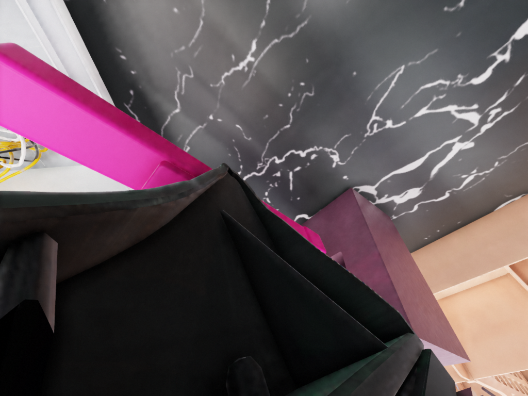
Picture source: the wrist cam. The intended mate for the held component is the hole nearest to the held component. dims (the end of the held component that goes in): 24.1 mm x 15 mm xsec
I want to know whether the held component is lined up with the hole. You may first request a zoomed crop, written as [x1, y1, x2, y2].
[290, 210, 400, 320]
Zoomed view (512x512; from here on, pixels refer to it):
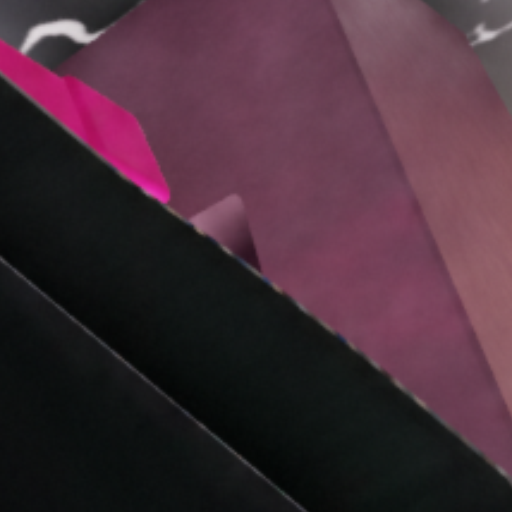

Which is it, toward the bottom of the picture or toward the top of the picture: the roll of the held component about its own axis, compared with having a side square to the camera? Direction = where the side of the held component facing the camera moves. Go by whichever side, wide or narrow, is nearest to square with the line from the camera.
Down

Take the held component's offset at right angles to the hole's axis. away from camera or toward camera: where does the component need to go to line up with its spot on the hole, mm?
toward camera, 1.7 mm

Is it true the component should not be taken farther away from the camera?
Yes

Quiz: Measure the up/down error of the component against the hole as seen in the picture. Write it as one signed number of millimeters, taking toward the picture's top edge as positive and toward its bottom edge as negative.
+5.1 mm

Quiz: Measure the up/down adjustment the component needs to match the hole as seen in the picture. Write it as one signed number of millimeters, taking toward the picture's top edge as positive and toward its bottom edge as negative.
-5.1 mm

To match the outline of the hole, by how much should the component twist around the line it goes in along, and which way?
Clockwise, 9°.

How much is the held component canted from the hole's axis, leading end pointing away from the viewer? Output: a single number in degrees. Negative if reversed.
+9

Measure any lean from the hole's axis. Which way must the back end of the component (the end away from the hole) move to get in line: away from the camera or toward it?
Away from the camera

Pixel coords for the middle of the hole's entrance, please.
(177, 289)

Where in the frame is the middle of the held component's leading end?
(89, 203)

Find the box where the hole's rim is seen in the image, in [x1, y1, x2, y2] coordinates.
[98, 190, 273, 389]

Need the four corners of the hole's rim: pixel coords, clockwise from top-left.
(98, 271), (239, 190), (273, 312), (115, 389)

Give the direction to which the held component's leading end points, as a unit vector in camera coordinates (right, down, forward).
[0.72, 0.47, 0.51]

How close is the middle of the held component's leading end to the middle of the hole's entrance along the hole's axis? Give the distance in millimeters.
19.1 mm

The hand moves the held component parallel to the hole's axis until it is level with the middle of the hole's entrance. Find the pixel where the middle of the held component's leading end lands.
(183, 253)
